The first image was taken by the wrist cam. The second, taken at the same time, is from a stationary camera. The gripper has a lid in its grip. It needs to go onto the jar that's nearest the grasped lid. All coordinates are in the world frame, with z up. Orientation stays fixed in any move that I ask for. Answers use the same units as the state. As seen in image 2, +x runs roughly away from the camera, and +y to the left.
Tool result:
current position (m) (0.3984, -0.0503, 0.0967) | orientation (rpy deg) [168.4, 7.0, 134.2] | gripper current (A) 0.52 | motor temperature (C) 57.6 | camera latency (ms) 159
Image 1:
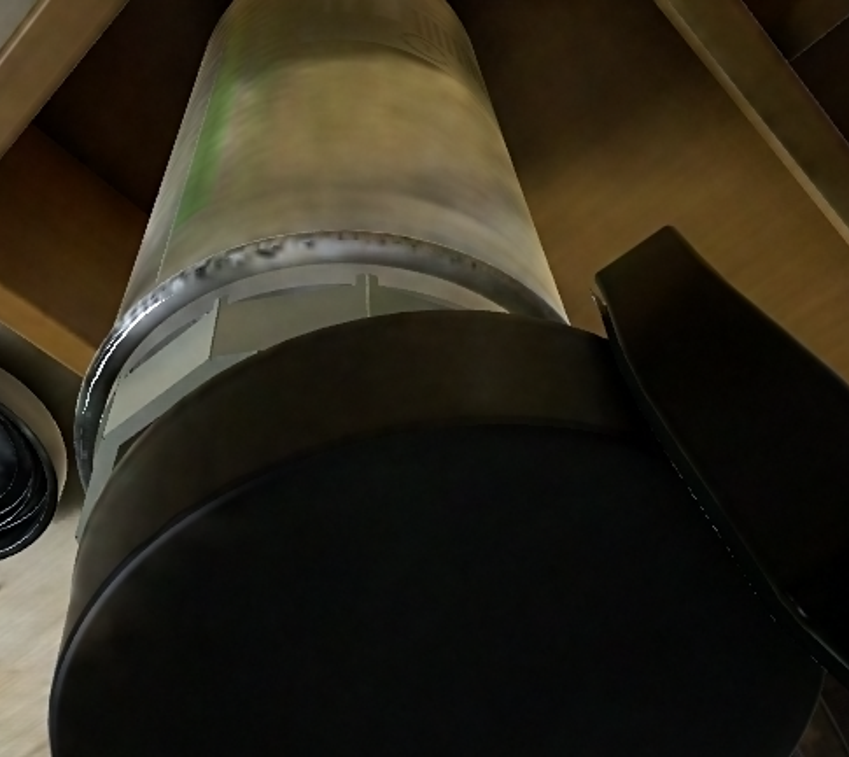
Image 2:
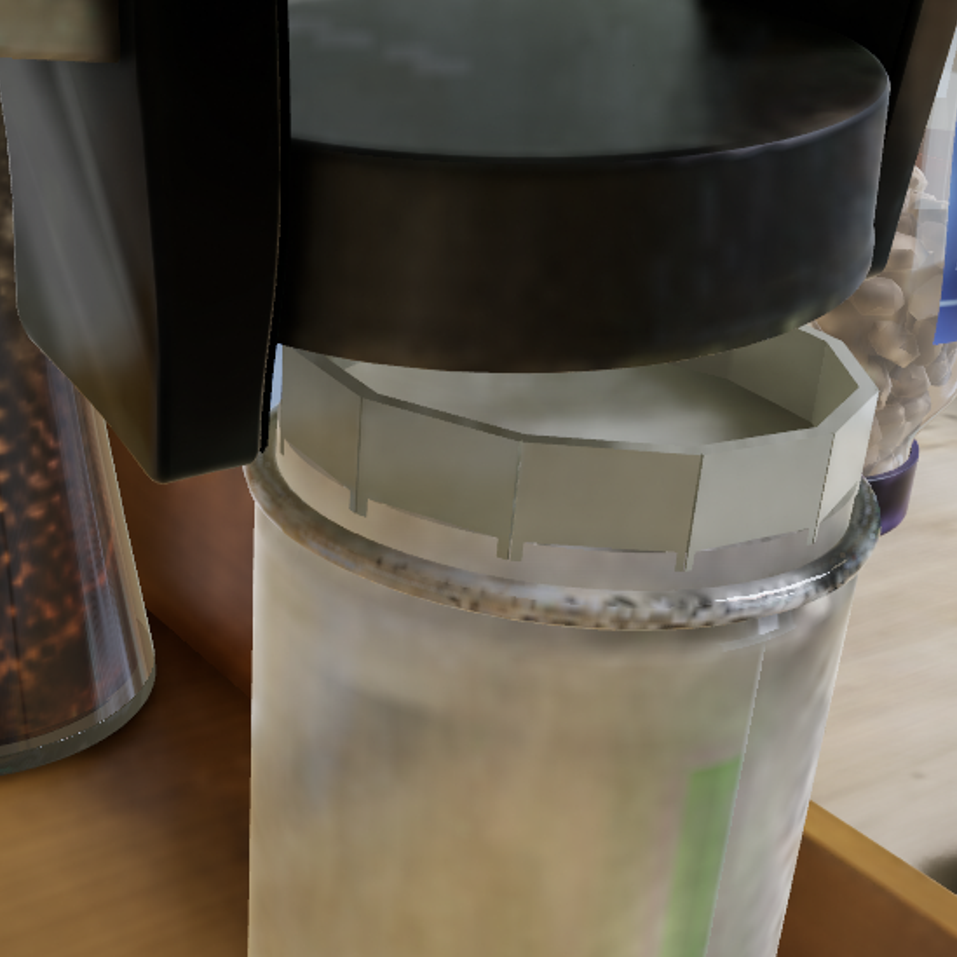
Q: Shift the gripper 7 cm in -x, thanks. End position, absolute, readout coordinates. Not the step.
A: (0.3284, -0.0503, 0.0967)
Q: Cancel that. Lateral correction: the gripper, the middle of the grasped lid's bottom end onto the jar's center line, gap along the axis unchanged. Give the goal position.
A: (0.4016, -0.0558, 0.0967)
